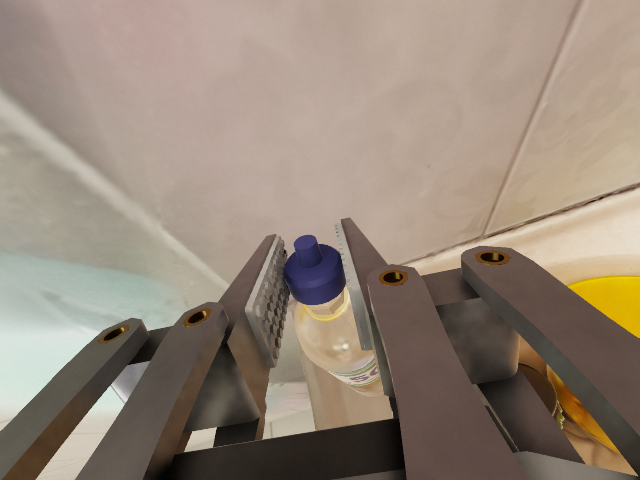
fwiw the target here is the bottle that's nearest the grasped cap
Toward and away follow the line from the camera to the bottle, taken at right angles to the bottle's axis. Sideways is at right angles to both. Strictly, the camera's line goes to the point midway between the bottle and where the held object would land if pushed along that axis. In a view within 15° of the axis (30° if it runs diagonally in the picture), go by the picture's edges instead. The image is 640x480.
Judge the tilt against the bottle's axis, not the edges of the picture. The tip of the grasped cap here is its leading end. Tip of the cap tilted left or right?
Left

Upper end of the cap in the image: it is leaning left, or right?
right

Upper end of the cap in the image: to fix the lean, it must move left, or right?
left

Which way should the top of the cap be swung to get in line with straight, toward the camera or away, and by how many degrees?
Toward the camera, 13°

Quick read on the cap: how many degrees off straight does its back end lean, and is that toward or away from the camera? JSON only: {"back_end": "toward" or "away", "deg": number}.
{"back_end": "away", "deg": 13}

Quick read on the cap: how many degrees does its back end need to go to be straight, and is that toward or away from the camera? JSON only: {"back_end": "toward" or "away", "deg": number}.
{"back_end": "toward", "deg": 13}
